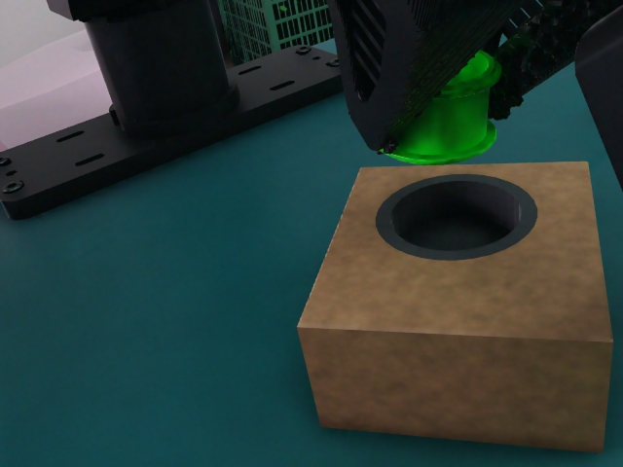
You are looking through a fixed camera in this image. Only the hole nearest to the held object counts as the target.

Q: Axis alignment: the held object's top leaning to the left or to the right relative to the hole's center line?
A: right

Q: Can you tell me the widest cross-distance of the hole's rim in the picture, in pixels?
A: 131 px

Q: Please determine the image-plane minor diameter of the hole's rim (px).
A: 69 px

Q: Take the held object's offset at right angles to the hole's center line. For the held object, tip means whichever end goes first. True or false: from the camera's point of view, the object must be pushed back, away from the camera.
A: False

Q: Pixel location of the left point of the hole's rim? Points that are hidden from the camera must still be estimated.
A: (390, 218)

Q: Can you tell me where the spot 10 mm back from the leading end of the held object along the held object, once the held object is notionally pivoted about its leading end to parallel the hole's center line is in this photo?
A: (429, 105)

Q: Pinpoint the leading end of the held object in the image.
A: (431, 138)

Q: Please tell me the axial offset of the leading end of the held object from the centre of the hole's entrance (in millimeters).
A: 20 mm

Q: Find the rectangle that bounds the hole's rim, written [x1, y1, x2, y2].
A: [390, 180, 521, 250]

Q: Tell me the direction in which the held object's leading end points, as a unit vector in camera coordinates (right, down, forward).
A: [0.07, 0.82, 0.56]

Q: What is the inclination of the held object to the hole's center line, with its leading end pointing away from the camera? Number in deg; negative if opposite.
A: 1

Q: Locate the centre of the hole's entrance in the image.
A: (454, 213)

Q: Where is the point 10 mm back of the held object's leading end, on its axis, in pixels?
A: (432, 105)

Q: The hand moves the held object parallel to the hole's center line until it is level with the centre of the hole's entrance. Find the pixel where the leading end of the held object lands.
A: (436, 199)

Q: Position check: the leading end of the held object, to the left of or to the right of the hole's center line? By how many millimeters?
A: left, 5 mm
